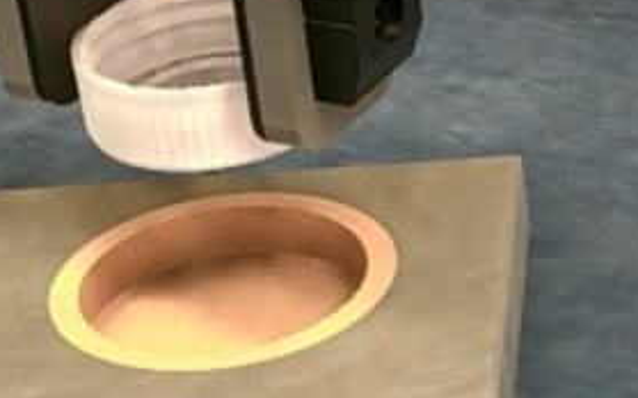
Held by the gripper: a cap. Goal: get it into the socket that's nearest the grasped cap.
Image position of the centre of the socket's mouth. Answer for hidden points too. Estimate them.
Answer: (221, 277)

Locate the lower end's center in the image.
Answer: (215, 113)

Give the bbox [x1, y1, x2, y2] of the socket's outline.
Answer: [77, 206, 368, 354]

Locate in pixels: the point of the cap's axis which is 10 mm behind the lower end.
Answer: (204, 41)

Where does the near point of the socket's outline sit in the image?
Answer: (233, 351)

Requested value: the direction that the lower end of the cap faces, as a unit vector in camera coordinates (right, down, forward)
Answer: [0.16, 0.87, 0.46]

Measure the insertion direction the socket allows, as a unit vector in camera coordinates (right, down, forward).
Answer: [0.17, 0.87, 0.46]

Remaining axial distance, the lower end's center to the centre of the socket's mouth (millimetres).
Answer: 18.1 mm

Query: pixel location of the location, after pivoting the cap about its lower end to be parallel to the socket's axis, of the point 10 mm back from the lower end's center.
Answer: (204, 41)

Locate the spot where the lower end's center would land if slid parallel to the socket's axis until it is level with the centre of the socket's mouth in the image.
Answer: (236, 241)

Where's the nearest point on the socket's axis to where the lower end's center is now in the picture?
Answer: (200, 149)

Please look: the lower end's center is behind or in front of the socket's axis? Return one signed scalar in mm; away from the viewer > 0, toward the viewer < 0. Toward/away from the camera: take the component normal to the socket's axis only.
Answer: +8.8

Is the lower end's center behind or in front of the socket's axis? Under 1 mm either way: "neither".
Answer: Behind
